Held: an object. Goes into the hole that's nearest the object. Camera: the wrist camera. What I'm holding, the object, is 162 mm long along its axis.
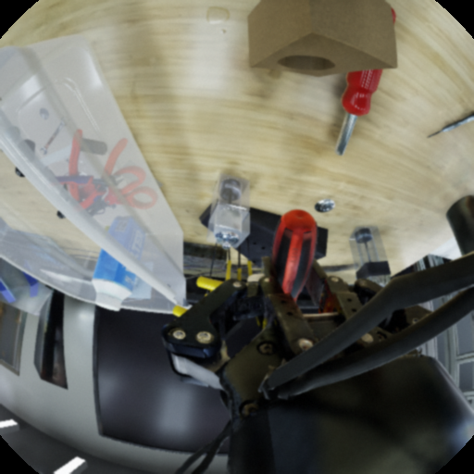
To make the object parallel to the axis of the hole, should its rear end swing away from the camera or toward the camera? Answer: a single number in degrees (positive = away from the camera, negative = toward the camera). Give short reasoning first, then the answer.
If it were straight, the object would be seen about 114° from end-on
It's seen about 122° from end-on
Its rear end leans 122 - 114 = 8° away from the camera, so its leading end points toward the camera
Answer: -8
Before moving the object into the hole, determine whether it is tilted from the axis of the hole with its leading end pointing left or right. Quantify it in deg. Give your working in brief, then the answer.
Leading end at (299,214)
50 mm back along its center line: (289,270)
If it were straight, that would be at (290,276)
The difference has a component of 2.3 px left
At about 1.32 px/mm, that's 2.3 / 1.32 = 1.7 mm
Its rear end leans asin(1.7 / 50) = 2° that way, so its leading end points right
Answer: right, 2 degrees
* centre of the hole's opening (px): (306,63)
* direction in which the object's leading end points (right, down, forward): [-0.04, -0.77, -0.63]
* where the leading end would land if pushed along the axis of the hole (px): (306,61)
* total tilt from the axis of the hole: 8 degrees
